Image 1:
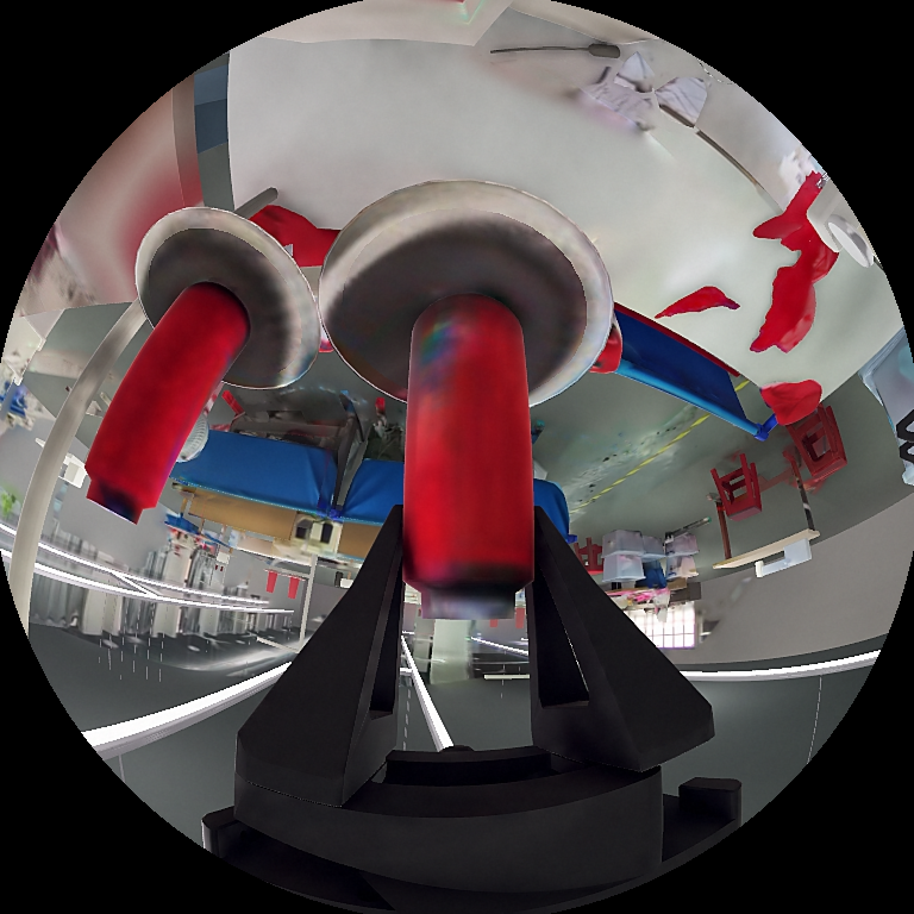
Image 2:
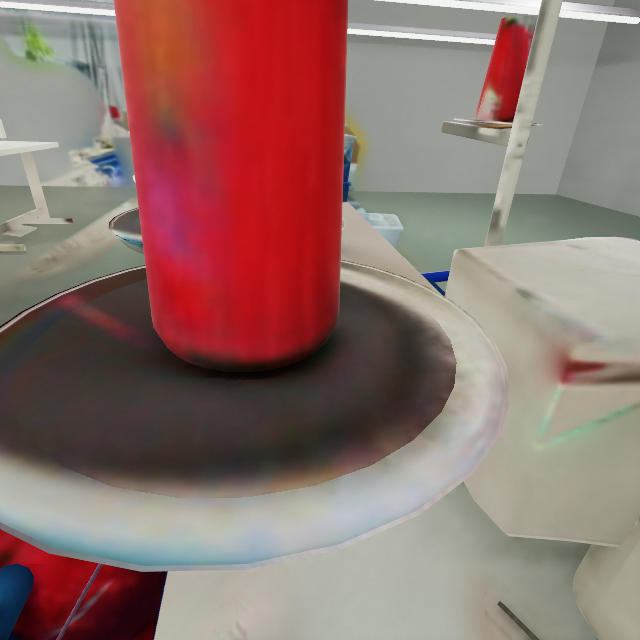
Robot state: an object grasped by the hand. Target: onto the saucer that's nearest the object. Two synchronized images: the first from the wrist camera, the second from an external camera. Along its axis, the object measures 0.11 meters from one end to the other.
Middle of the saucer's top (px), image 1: [462, 326]
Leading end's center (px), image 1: [467, 335]
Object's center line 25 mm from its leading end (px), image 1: [467, 376]
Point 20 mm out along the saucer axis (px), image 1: [458, 357]
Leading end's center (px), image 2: [249, 319]
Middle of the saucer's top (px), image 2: [252, 328]
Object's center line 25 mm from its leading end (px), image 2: [245, 228]
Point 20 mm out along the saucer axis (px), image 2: [249, 260]
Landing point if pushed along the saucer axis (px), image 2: [250, 333]
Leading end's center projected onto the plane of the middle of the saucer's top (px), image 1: [467, 329]
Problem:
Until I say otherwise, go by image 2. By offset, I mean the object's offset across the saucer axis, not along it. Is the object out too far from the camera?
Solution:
No
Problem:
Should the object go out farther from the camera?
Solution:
Yes
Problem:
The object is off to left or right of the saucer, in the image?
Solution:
Left
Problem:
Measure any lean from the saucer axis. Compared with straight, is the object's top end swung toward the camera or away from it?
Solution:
The top end is swung toward the camera.
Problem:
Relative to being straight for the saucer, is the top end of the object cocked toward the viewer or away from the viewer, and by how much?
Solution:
Toward the viewer, 4°
